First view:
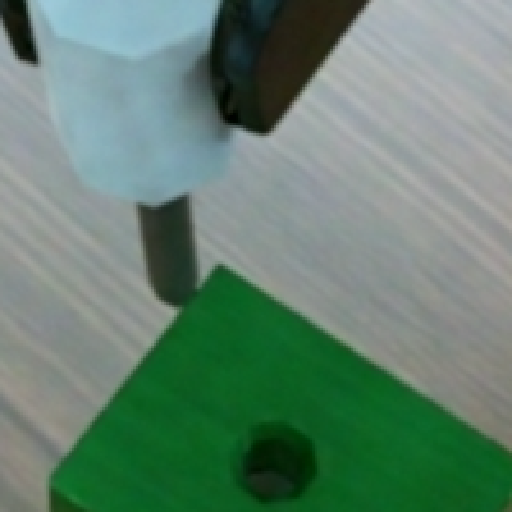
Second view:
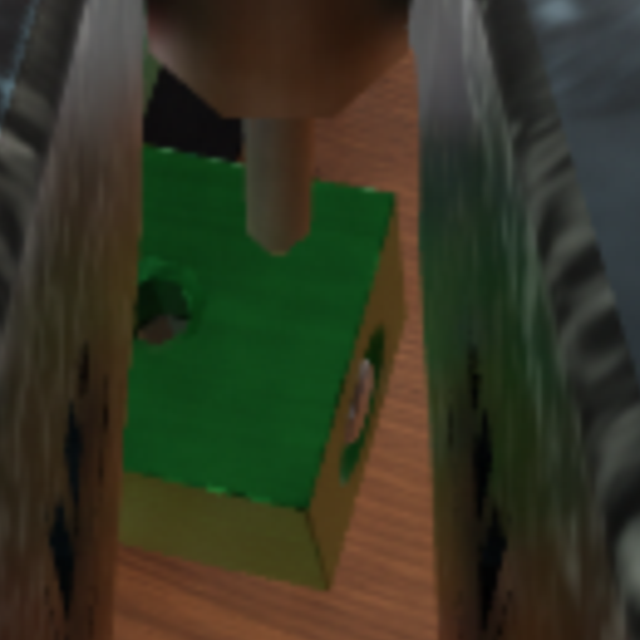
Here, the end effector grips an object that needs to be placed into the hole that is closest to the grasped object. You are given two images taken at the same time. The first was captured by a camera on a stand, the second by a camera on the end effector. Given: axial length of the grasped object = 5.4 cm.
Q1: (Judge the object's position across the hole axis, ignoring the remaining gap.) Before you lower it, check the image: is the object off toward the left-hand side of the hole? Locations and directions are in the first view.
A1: Yes
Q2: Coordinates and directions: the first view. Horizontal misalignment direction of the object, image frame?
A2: left
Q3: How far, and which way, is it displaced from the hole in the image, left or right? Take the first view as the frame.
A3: 10.0 mm left
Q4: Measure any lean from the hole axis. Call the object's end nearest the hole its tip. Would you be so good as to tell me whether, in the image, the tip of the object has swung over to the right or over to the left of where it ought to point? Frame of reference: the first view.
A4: It has swung 5° over to the right.
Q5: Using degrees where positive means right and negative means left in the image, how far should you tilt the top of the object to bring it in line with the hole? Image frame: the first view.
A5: 5°
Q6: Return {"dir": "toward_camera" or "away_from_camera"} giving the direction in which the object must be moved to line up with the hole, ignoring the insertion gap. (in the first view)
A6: {"dir": "toward_camera"}
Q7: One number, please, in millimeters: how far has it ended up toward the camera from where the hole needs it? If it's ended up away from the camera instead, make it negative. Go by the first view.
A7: -6.3 mm
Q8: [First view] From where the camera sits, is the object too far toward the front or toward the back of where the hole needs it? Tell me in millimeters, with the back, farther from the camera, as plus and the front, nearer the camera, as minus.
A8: +6.3 mm
